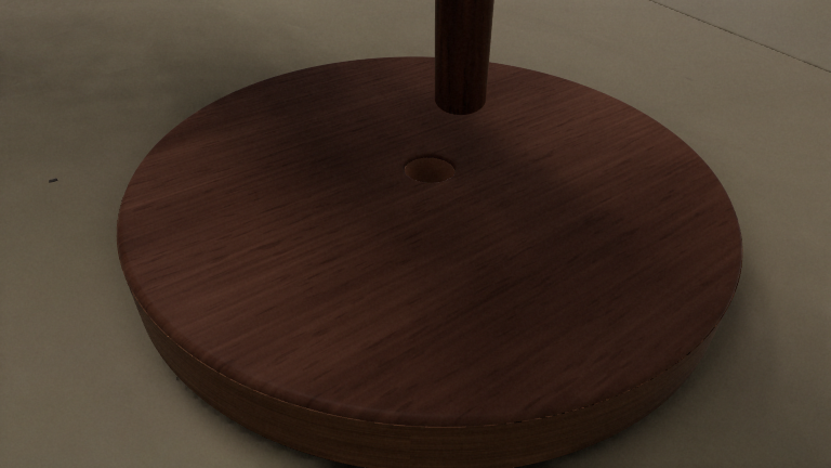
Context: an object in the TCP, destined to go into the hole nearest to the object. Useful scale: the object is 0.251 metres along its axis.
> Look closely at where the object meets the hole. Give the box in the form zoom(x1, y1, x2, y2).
zoom(330, 0, 610, 280)
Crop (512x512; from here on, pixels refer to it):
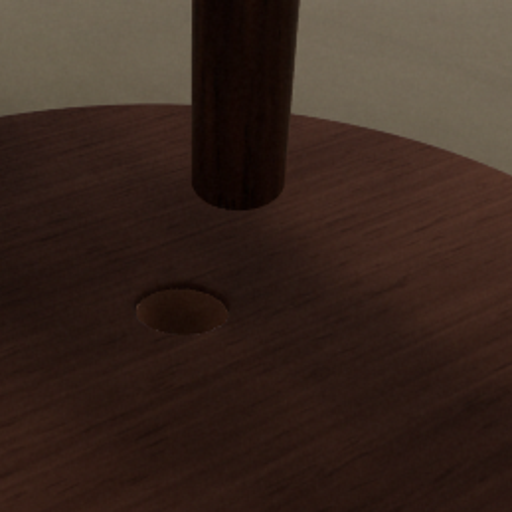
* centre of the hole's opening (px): (182, 306)
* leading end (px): (237, 184)
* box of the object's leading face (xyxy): [191, 157, 284, 213]
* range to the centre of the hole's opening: 14.7 cm
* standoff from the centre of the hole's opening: 17.1 mm
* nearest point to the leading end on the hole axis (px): (187, 191)
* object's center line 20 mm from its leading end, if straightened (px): (249, 25)
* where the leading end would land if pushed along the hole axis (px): (229, 299)
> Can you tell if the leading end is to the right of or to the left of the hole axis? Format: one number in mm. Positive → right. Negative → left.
+6.4
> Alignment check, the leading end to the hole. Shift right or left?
left
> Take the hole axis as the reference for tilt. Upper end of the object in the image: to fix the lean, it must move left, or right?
right
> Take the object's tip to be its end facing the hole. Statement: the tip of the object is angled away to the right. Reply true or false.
true
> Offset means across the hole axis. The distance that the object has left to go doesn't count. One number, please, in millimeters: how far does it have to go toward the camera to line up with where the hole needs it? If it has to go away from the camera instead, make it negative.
+2.6 mm
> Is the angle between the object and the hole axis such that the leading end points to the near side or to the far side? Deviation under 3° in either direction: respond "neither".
far side
